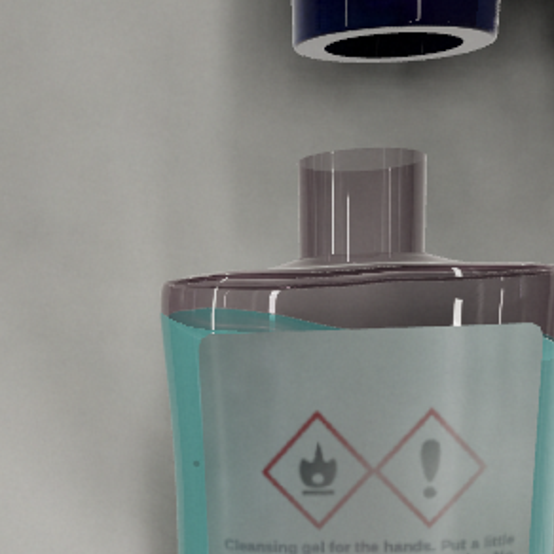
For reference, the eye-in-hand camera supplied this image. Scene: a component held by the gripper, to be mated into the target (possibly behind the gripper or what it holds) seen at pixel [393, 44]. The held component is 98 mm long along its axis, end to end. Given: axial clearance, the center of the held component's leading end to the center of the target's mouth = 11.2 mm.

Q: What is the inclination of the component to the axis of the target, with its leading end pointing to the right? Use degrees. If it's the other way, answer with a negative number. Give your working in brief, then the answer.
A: Leading end at (361, 160)
30 mm back along its center line: (362, 419)
If it were straight, that would be at (360, 416)
The difference has a component of 1.6 px to the right
At about 7.77 px/mm, that's 1.6 / 7.77 = 0.2 mm
Its tail end leans asin(0.2 / 30) = 0° that way
Final answer: 0

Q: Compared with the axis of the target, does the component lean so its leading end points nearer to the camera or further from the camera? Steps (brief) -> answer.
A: If it were straight, the component would be seen about 86° from end-on
It's seen about 81° from end-on
Its tail end leans 86 - 81 = 5° nearer to the camera, so its leading end points further from the camera
Final answer: Further

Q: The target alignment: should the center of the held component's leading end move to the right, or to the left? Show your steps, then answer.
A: Leading end at (361, 160), target at (393, 44)
Gap along the axis ≈ 11.2 mm
Pushed straight in, it lands at (361, 48)
Its miss has a component of 31.5 px to the left
Scale that way ≈ 9.1 px/mm
Offset = 31.5 / 9.1 = 3.5 mm
Final answer: Right
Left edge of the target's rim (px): (323, 49)
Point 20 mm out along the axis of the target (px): (390, 240)
